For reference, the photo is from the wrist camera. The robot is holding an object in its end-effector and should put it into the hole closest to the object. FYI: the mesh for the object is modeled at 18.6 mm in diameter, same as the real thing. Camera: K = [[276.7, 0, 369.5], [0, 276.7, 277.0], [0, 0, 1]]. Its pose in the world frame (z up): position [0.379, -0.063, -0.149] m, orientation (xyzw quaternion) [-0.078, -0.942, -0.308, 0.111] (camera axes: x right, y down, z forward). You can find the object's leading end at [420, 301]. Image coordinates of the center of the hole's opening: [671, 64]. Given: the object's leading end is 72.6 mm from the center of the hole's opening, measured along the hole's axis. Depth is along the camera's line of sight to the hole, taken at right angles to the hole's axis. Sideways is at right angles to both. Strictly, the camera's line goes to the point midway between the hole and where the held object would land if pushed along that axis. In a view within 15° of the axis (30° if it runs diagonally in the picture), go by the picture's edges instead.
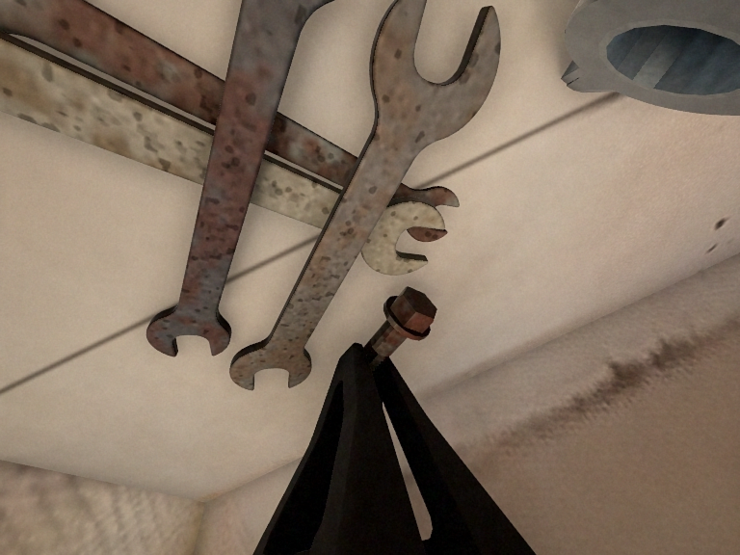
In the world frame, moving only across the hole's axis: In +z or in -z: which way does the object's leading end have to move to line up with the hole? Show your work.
Move right ≈ 15.7 mm, along [-0.59, 0.34, 0.73]
Move away from the camera ≈ -9.4 mm, along [-0.63, 0.36, -0.68]
z: 15.7 × 0.73 + -9.4 × -0.68 = 17.9 mm
So: +z
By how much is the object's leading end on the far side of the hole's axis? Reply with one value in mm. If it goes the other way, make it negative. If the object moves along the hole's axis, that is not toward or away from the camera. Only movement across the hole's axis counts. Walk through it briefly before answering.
Leading end at [420, 301], hole at [671, 64]
Gap along the axis ≈ 72.6 mm
Pushed straight in, it lands at [577, 58]
Its miss has a component of 24.6 px away from the camera
Scale that way ≈ 2.61 px/mm
Offset = 24.6 / 2.61 = 9.4 mm
So: 9.4
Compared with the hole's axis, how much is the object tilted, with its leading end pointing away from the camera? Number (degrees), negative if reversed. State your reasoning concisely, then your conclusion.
If it were straight, the object would be seen about 115° from end-on
It's seen about 116° from end-on
Its back end leans 116 - 115 = 1° away from the camera, so its leading end points toward the camera
So: -1
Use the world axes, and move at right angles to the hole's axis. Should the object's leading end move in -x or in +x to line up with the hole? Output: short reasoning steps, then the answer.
Move right ≈ 15.7 mm, along [-0.59, 0.34, 0.73]
Move away from the camera ≈ -9.4 mm, along [-0.63, 0.36, -0.68]
x: 15.7 × -0.59 + -9.4 × -0.63 = -3.3 mm
So: -x
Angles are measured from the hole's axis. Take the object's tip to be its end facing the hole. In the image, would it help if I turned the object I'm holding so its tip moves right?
No
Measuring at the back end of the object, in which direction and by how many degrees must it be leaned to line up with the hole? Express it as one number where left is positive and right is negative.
-8°
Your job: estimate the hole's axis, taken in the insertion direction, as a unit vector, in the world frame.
[-0.49, -0.87, 0.00]
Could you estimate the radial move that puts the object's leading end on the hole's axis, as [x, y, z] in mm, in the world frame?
[-3.3, 1.9, 17.9]
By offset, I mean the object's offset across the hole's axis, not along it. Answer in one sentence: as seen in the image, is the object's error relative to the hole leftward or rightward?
Its error is leftward.
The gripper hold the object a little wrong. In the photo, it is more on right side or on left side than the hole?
Left side
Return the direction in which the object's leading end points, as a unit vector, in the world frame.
[-0.57, -0.82, 0.11]
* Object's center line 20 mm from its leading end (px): [388, 337]
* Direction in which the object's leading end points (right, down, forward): [0.51, -0.71, -0.48]
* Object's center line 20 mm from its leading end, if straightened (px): [394, 342]
